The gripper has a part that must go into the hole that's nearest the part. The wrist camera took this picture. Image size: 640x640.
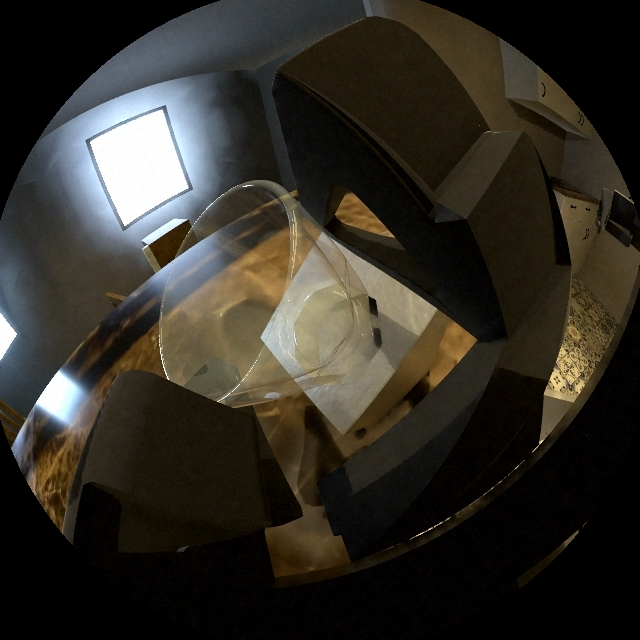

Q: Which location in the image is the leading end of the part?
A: [325, 326]
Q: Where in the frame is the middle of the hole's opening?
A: [332, 332]
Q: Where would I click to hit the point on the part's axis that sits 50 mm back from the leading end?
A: [266, 305]
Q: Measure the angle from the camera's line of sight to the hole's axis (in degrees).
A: 35.3°
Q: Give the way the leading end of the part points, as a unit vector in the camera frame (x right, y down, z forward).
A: [0.51, 0.19, 0.84]
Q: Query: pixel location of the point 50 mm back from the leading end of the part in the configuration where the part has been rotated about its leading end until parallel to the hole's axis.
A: [258, 305]
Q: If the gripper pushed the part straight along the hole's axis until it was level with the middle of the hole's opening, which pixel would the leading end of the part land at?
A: [340, 330]
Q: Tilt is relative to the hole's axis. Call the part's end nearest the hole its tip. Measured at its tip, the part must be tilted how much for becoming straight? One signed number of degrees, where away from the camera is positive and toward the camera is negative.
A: -6.0°
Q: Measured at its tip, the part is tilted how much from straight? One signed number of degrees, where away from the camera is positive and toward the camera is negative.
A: +6.0°
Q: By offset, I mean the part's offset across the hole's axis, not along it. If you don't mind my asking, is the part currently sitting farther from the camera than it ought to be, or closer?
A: closer
